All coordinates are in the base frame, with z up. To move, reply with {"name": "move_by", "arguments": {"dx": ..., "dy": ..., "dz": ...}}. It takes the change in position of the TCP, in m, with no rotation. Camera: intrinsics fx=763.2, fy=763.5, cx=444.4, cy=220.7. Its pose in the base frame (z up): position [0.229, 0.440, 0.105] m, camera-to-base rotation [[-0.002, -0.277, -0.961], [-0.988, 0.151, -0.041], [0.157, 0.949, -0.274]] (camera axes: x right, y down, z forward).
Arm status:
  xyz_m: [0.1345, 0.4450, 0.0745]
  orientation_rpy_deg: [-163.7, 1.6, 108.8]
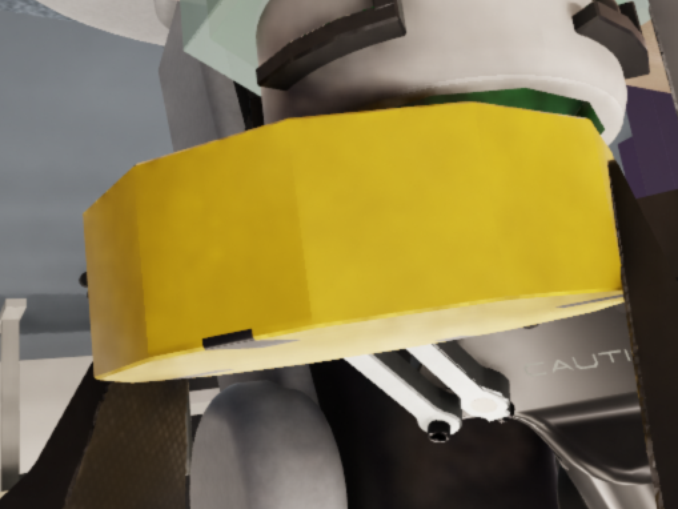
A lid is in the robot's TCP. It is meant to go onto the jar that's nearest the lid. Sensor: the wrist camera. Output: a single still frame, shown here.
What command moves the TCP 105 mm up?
{"name": "move_by", "arguments": {"dx": 0.0000, "dy": 0.0000, "dz": 0.1050}}
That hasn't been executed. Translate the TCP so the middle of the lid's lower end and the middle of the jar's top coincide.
{"name": "move_by", "arguments": {"dx": -0.0007, "dy": -0.0122, "dz": -0.0035}}
